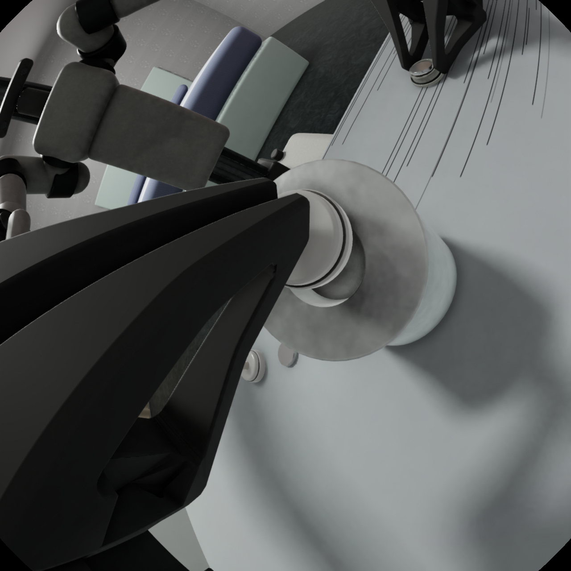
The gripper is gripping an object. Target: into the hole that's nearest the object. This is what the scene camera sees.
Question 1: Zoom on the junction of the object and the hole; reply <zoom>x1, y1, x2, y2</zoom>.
<zoom>150, 120, 400, 370</zoom>
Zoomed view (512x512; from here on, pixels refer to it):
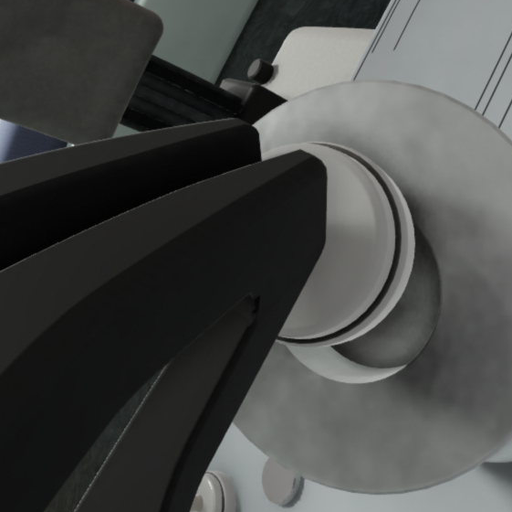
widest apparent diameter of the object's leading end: 196 px
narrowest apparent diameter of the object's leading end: 179 px
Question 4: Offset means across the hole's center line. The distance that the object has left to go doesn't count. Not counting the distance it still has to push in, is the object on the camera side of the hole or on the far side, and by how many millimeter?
On the far side, 1.7 mm.
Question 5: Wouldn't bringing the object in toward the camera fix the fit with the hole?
Yes
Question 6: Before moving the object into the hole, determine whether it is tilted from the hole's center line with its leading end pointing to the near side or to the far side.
far side
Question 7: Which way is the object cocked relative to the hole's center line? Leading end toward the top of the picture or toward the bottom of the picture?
down
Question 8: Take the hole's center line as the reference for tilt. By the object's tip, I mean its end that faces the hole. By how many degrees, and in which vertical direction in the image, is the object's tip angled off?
5.3° down
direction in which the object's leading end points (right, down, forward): [0.46, -0.03, 0.89]
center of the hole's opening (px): [348, 290]
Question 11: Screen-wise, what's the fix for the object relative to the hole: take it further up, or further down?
Take it further down on the screen.
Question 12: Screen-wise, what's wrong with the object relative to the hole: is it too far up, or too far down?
It's too far up on the screen.
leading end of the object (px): [318, 246]
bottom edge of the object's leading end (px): [316, 346]
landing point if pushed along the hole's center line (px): [337, 247]
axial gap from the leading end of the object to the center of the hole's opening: 7.1 mm
